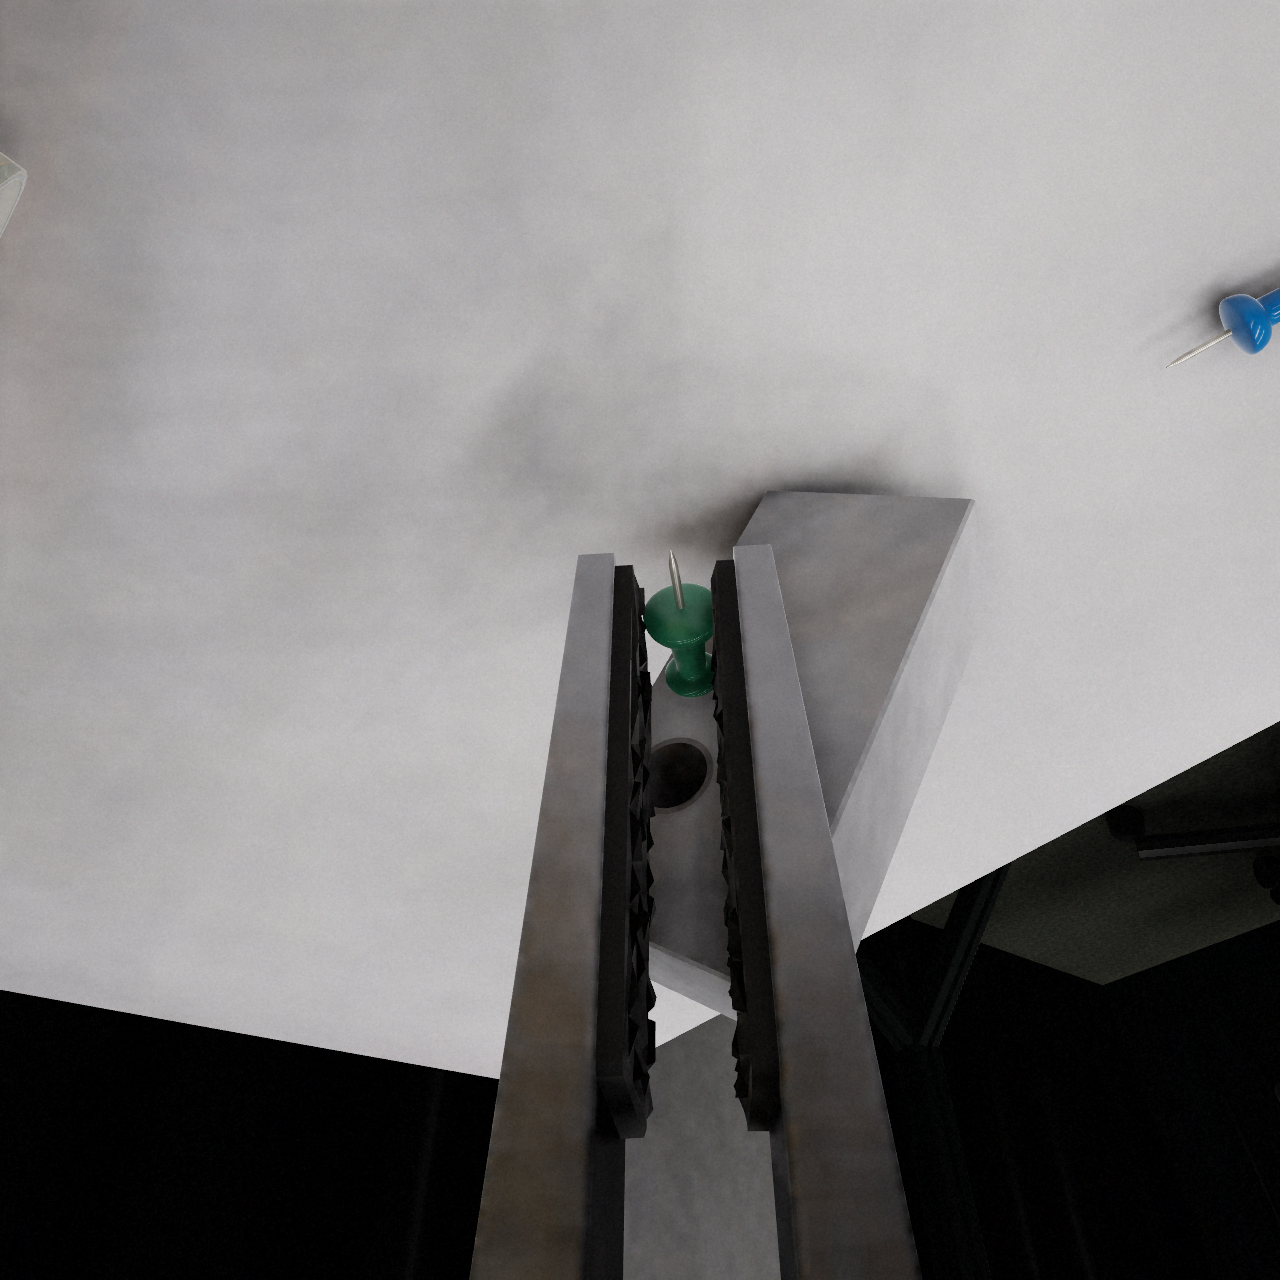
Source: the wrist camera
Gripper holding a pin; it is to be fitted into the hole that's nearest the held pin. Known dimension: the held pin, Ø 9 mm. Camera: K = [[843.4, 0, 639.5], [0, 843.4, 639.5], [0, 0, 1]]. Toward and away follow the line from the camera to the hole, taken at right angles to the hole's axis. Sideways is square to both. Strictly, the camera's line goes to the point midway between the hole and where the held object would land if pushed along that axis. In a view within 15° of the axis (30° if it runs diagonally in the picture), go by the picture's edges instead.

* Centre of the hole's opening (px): (671, 774)
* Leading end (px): (693, 675)
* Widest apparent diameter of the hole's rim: 76 px
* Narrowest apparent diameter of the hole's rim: 59 px
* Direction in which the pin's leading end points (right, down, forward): [0.16, 0.63, 0.76]
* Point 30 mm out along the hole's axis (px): (574, 635)
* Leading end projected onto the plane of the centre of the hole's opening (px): (730, 740)

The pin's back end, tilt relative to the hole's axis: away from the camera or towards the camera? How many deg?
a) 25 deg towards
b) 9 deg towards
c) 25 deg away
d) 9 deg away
b

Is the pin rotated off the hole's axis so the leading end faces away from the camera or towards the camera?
Away

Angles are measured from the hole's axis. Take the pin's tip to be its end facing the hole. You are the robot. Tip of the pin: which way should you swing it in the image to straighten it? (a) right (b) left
a

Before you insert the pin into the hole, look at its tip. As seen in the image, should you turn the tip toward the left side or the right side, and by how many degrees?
The right side, 11 degrees
